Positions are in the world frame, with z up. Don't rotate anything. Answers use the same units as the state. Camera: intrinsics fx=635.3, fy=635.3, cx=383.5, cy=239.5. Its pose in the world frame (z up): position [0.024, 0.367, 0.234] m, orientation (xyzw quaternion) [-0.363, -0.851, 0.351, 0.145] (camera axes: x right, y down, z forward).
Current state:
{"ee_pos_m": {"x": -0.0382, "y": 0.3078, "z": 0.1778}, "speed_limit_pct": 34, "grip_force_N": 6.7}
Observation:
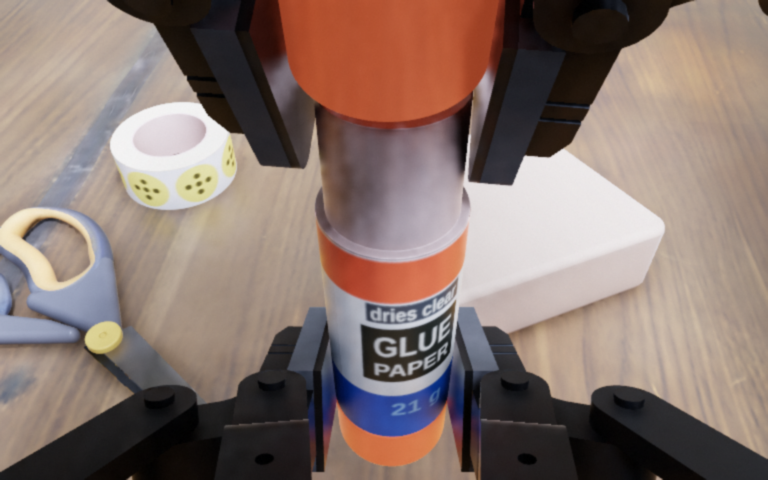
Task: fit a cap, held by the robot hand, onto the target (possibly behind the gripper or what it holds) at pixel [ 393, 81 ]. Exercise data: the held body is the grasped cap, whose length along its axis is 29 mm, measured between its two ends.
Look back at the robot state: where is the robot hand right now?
{"x": -0.0382, "y": 0.3078, "z": 0.1778}
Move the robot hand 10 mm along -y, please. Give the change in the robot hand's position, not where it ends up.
{"x": 0.0000, "y": -0.0100, "z": 0.0000}
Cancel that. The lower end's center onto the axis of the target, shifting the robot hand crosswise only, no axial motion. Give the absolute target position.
{"x": -0.0419, "y": 0.3052, "z": 0.1778}
